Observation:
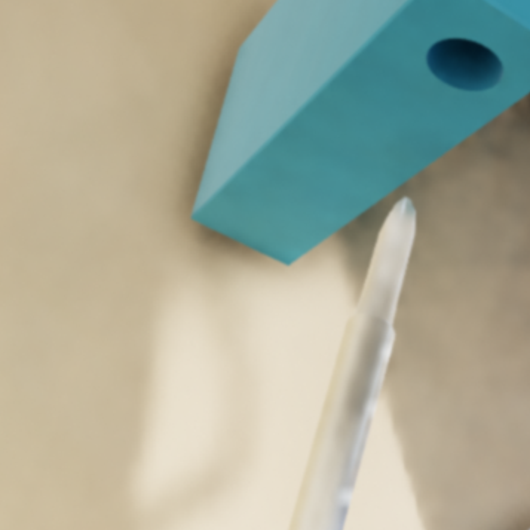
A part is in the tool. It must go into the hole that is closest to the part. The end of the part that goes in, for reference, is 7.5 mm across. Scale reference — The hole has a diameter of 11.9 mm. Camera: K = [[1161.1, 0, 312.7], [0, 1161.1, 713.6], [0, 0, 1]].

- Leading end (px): (406, 199)
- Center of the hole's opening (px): (464, 65)
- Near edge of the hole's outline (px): (471, 40)
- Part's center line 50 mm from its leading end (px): (324, 499)
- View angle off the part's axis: 55°
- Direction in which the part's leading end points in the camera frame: [0.25, -0.95, 0.20]
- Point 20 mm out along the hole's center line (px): (430, 190)
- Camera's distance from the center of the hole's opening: 20.1 cm
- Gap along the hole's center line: 21 mm
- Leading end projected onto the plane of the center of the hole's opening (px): (441, 72)
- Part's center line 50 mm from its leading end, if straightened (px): (320, 513)
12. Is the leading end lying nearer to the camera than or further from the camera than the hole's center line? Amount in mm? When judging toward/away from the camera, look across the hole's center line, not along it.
Further, 3 mm
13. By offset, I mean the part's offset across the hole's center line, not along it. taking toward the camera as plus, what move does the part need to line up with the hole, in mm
+3 mm
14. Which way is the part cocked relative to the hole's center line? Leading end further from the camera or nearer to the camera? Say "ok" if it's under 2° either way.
Further
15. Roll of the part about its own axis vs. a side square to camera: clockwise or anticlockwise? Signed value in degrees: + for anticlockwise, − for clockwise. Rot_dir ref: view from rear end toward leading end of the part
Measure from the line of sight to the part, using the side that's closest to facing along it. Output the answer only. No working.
-11
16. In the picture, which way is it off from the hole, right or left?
left
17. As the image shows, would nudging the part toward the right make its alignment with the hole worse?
No
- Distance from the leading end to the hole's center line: 4 mm
